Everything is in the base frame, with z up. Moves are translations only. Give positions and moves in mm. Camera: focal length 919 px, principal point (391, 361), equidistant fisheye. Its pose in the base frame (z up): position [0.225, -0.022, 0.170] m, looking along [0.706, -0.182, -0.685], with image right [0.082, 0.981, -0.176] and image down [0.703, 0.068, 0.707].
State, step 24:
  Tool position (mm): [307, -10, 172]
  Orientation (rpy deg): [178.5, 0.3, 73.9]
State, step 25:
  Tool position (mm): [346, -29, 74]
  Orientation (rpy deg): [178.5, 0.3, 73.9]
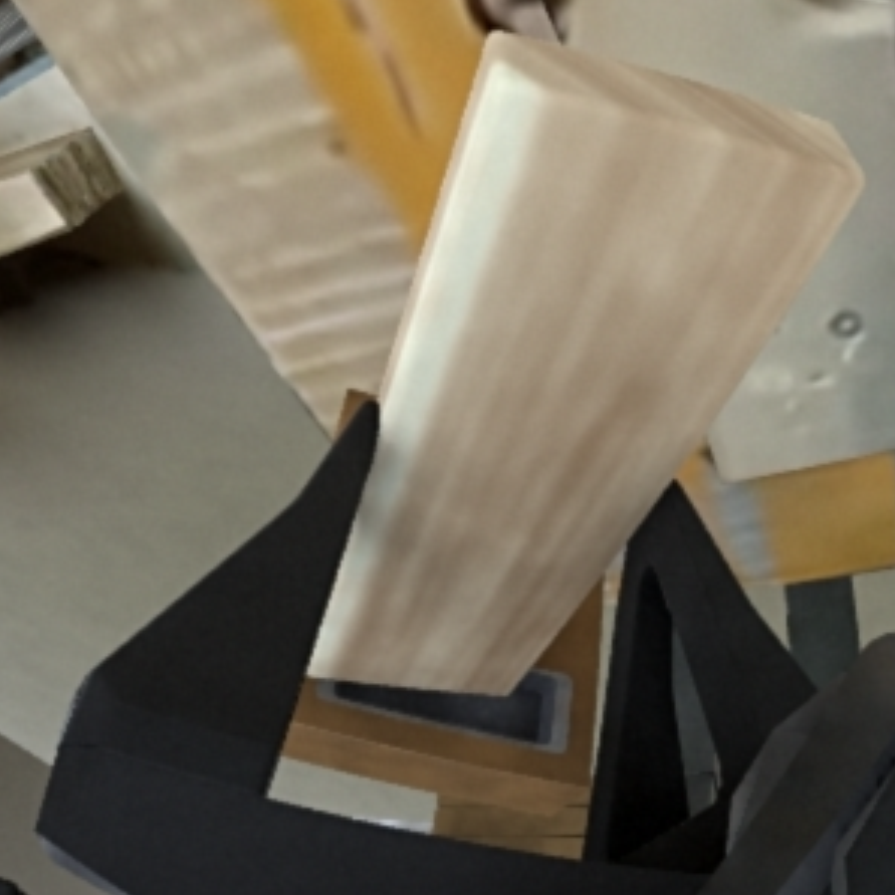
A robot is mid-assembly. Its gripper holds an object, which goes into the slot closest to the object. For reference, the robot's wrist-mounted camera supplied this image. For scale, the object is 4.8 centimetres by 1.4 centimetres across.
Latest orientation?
[178.5, 0.3, 73.9]
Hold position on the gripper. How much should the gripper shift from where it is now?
[0, 0, 0]
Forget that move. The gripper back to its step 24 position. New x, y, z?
[307, -10, 172]
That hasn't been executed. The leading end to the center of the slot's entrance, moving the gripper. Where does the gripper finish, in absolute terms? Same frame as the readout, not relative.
[350, -19, 77]
